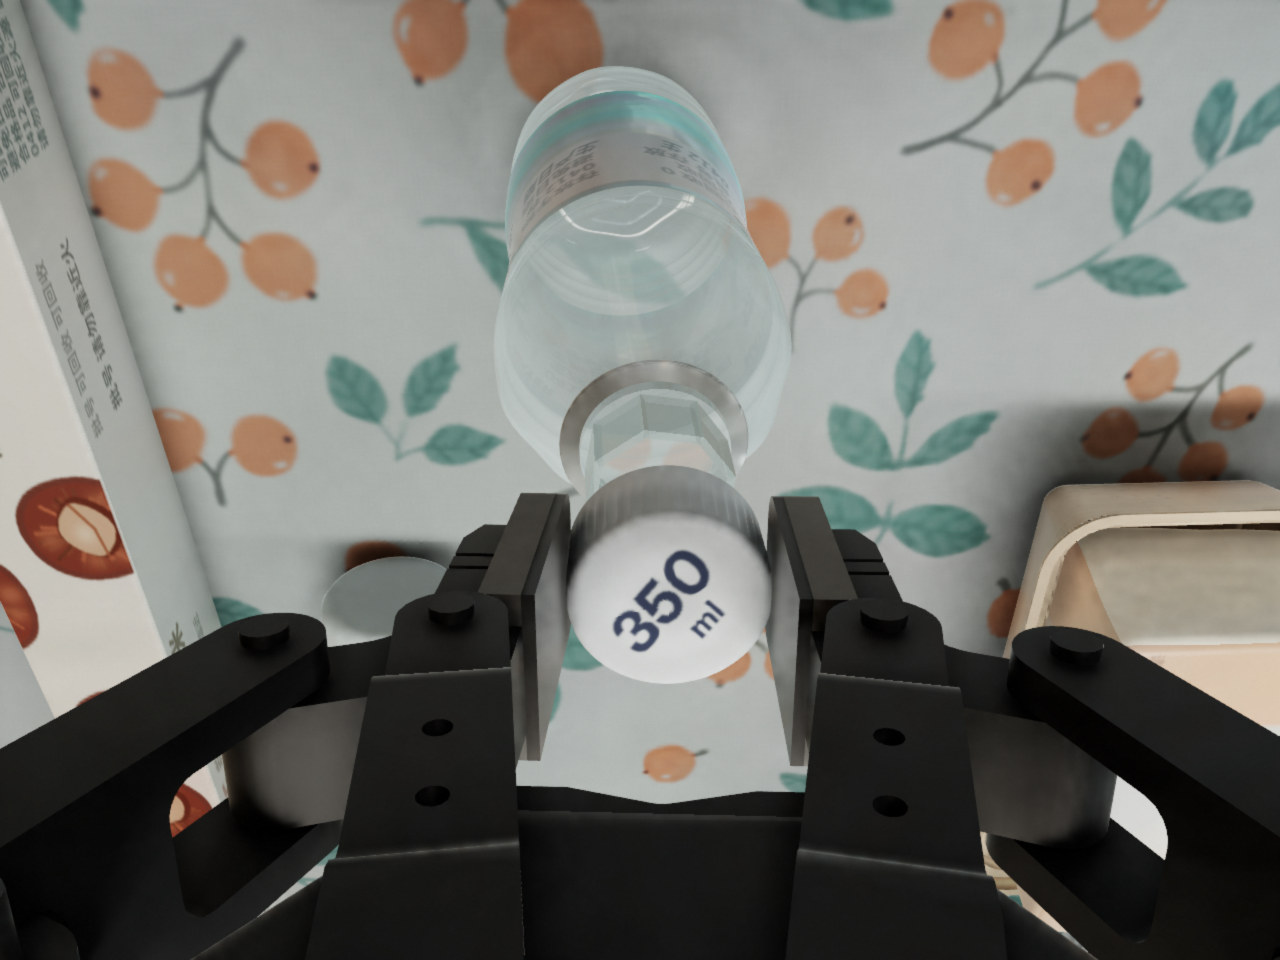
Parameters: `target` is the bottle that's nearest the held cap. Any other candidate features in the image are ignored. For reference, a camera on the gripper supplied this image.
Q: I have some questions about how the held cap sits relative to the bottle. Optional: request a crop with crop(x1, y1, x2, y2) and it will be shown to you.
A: crop(520, 320, 870, 670)
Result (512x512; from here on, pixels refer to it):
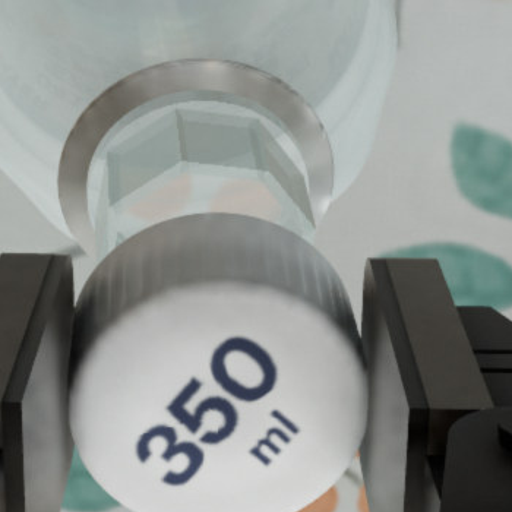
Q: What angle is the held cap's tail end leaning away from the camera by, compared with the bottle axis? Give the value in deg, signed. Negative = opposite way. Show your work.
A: If it were straight, the held cap would be seen about 38° from end-on
It's seen about 31° from end-on
Its tail end leans 38 - 31 = 7° towards the camera, so its leading end points away from the camera
So: -7
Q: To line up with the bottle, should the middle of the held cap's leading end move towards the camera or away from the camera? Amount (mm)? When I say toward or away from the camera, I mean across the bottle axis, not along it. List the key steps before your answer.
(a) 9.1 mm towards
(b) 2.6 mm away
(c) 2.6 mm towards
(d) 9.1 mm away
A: Leading end at (212, 338), bottle at (205, 254)
Gap along the axis ≈ 11.5 mm
Pushed straight on, it lands at (204, 273)
Its miss has a component of 19.5 px away from the camera
Scale that way ≈ 7.41 px/mm
Offset = 19.5 / 7.41 = 2.6 mm
So: c
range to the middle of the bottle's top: 17.3 cm
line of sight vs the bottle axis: 35°
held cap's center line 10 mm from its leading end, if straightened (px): (219, 400)
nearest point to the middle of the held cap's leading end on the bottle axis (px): (213, 317)
